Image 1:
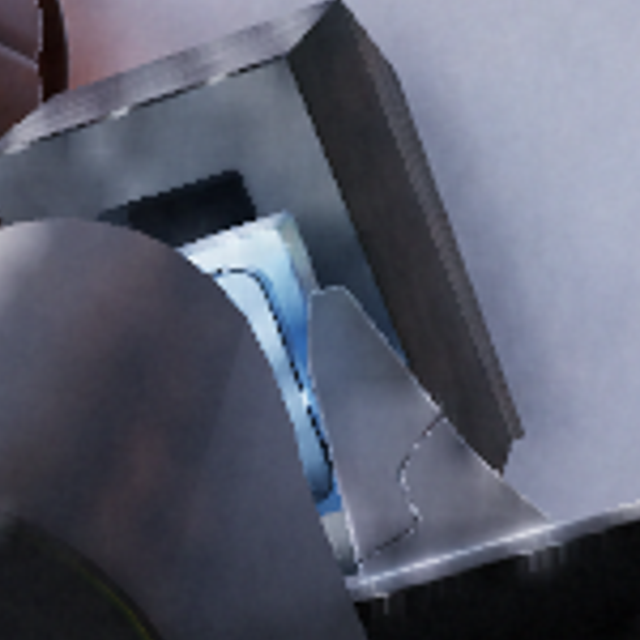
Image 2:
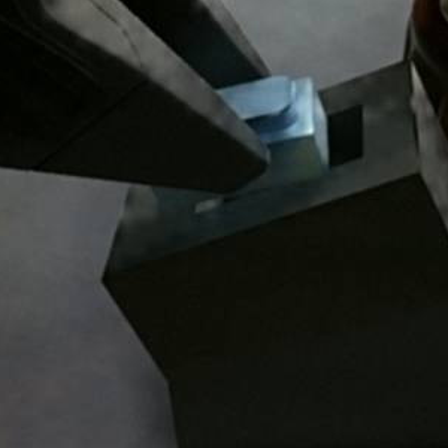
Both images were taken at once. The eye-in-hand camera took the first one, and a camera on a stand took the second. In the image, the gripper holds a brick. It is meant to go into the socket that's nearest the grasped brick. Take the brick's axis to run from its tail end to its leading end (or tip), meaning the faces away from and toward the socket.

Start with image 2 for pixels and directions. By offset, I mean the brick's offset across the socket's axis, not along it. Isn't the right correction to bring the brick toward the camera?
No
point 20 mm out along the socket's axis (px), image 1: (171,399)
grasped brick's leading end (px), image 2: (244,163)
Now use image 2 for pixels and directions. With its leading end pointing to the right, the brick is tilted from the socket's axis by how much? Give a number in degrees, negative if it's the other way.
-5
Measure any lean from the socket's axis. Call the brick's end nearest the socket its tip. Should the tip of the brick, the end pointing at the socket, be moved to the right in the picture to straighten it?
Yes
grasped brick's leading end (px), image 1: (272,364)
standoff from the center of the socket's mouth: 5 mm
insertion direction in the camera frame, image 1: [0.20, -0.36, 0.91]
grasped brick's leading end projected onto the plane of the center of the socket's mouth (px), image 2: (256,183)
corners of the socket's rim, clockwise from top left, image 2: (205,158), (362,103), (363,156), (194,214)
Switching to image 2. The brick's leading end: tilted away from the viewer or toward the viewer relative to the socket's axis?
away
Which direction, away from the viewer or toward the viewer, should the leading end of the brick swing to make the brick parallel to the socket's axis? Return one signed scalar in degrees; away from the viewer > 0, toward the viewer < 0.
-11
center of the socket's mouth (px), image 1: (221,325)
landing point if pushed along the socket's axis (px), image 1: (282,346)
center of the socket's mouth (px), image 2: (280,157)
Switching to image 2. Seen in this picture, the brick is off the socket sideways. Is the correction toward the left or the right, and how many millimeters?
Toward the right, 6 mm
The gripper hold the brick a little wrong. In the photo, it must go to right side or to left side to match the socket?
Right side
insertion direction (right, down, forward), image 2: [0.41, 0.81, 0.41]
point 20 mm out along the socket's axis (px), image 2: (234,73)
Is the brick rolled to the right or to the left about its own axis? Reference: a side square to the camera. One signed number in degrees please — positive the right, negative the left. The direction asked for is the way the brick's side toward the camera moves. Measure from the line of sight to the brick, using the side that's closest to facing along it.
-17
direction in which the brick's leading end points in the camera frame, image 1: [0.11, -0.18, 0.98]
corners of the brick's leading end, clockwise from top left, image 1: (156,255), (290,209), (387,472), (254,514)
